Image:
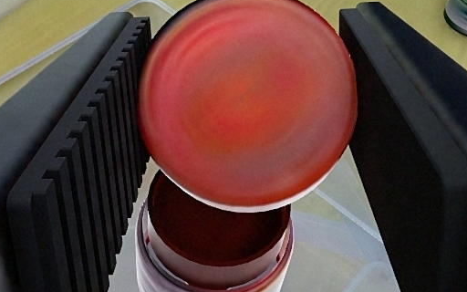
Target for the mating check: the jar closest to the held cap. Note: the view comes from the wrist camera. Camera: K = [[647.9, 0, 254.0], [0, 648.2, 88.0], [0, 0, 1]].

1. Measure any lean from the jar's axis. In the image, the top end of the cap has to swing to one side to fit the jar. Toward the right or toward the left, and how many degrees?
Toward the right, 4°
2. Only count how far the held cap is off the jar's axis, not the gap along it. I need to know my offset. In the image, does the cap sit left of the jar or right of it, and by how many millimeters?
Right of it, 2.4 mm
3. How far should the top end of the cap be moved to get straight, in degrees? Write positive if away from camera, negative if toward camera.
+30°
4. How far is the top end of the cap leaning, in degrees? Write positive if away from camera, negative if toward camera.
-30°
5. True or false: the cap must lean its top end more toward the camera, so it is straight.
False
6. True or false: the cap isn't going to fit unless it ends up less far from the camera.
True
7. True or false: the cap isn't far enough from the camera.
False
